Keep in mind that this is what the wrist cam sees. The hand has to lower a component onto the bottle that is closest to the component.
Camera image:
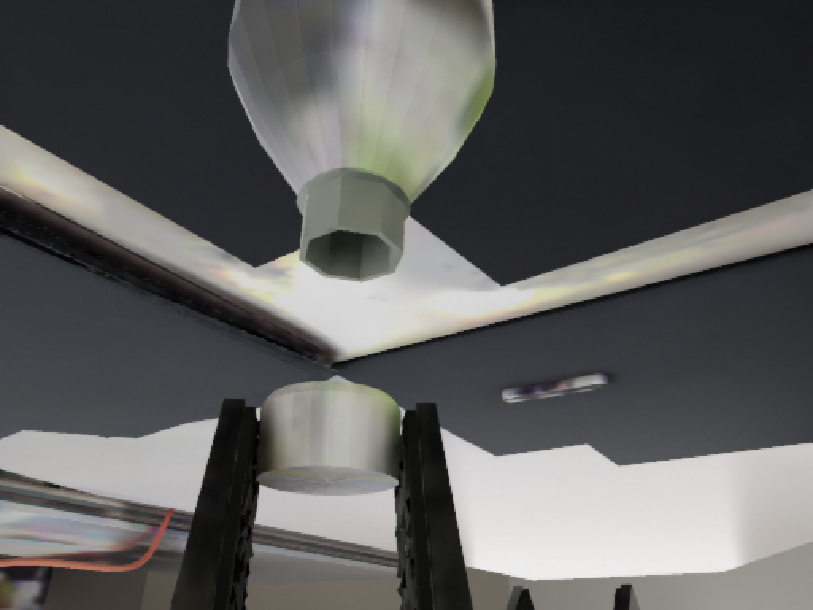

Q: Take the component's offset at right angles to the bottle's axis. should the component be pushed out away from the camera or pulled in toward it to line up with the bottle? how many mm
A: pulled in toward the camera, 7.8 mm
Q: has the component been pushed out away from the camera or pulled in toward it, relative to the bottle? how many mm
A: pushed out away from the camera, 7.8 mm
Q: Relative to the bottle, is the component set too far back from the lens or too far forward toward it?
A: Too far back from the lens, 7.8 mm.
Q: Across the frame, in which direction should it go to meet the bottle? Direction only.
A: right
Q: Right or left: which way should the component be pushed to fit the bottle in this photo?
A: It should be pushed to the right.
